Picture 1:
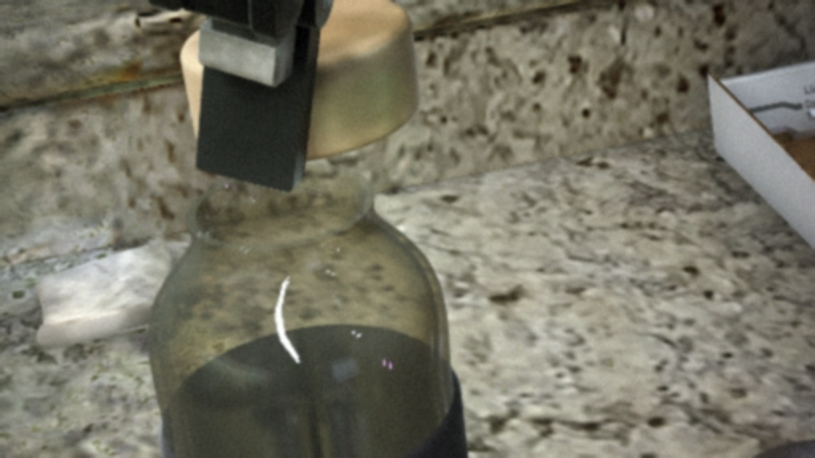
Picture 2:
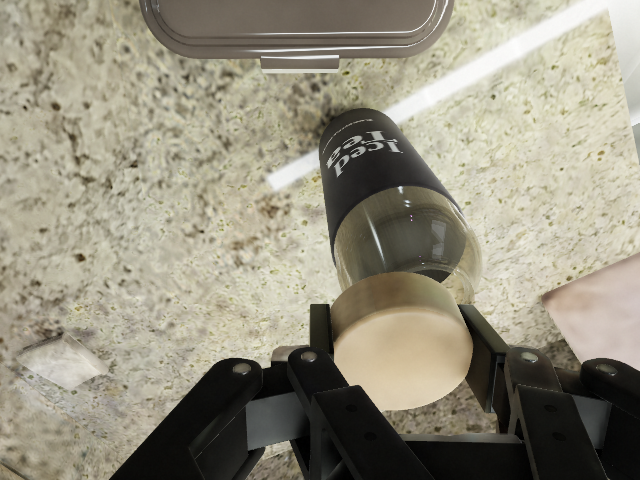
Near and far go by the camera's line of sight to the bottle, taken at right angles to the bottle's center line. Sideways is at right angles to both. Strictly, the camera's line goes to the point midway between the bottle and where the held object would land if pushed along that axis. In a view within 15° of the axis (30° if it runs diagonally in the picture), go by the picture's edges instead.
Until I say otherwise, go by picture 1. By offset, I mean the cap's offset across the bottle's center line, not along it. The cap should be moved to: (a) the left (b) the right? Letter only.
a

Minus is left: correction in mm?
-8.9 mm

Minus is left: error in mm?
8.9 mm

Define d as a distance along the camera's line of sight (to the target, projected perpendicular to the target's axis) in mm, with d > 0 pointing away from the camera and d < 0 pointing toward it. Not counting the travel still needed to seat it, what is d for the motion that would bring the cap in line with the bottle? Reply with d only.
-14.1

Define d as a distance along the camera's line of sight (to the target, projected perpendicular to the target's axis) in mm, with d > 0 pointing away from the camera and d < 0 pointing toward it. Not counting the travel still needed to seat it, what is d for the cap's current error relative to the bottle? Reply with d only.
14.1

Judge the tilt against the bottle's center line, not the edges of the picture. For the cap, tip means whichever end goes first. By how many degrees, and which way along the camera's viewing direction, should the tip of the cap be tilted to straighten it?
2° away from the camera

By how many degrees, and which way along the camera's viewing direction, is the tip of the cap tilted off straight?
2° toward the camera
